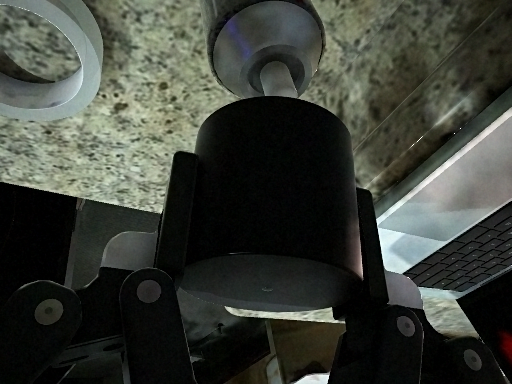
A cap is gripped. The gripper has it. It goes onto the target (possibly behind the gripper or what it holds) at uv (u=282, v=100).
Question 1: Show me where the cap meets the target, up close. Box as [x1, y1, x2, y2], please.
[120, 40, 400, 320]
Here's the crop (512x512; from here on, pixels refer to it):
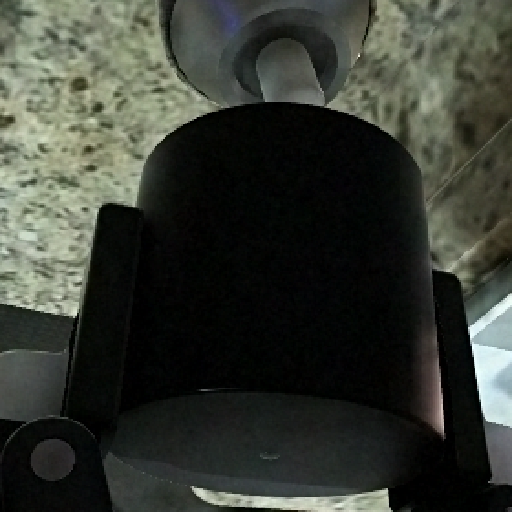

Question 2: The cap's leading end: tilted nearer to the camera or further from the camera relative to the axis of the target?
Nearer

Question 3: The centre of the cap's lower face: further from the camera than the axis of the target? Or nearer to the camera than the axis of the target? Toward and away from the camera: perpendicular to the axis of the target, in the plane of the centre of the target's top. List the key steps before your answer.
Leading end at (280, 202), target at (297, 110)
Gap along the axis ≈ 27.0 mm
Pushed straight on, it lands at (255, 109)
Its miss has a component of 13.8 px nearer to the camera
Scale that way ≈ 3.78 px/mm
Offset = 13.8 / 3.78 = 3.7 mm
Answer: Nearer

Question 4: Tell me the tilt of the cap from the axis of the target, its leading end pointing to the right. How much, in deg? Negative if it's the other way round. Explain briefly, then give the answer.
Leading end at (280, 202)
30 mm back along its center line: (273, 351)
If it were straight, that would be at (316, 337)
The difference has a component of 46.8 px to the left
At about 6.26 px/mm, that's 46.8 / 6.26 = 7.5 mm
Its back end leans asin(7.5 / 30) = 14° that way, so its leading end points to the right
Answer: 14

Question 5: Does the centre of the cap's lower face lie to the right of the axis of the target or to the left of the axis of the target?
Left
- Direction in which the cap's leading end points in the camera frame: [0.06, -0.86, 0.51]
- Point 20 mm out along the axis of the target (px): (319, 176)
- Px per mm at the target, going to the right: 4.8
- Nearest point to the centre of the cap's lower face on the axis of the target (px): (327, 202)
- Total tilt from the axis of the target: 15°
